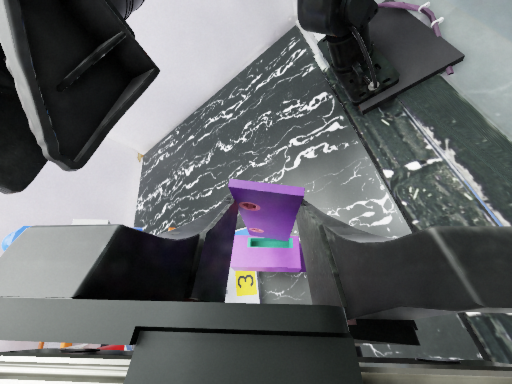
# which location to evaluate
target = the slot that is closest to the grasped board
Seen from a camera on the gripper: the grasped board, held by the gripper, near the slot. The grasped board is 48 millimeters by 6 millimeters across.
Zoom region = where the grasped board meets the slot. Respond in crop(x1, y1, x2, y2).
crop(200, 130, 350, 280)
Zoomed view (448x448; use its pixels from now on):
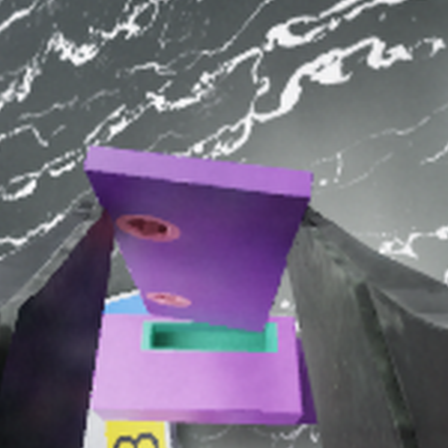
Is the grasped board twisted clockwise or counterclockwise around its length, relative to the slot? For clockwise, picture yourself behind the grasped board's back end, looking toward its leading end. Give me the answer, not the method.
Clockwise
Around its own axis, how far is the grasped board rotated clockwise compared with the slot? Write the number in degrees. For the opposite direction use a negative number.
8
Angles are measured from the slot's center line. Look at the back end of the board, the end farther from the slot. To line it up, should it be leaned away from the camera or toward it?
Away
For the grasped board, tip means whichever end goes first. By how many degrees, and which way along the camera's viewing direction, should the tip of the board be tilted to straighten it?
6° toward the camera
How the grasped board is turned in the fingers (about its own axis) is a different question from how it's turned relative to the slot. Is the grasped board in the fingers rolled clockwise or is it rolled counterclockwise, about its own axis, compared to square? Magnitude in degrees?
Clockwise, 9 degrees
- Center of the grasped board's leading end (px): (205, 316)
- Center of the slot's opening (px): (208, 336)
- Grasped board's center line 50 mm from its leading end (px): (203, 281)
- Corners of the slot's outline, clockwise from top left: (151, 323), (267, 324), (269, 350), (149, 348)
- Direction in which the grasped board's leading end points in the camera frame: [0.08, 0.45, 0.89]
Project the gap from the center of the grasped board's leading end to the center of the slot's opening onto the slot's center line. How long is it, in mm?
Hard to tell from this far: probably 11 to 38 mm. A closer look would help.
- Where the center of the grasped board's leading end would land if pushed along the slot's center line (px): (206, 336)
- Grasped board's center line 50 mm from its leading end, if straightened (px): (202, 267)
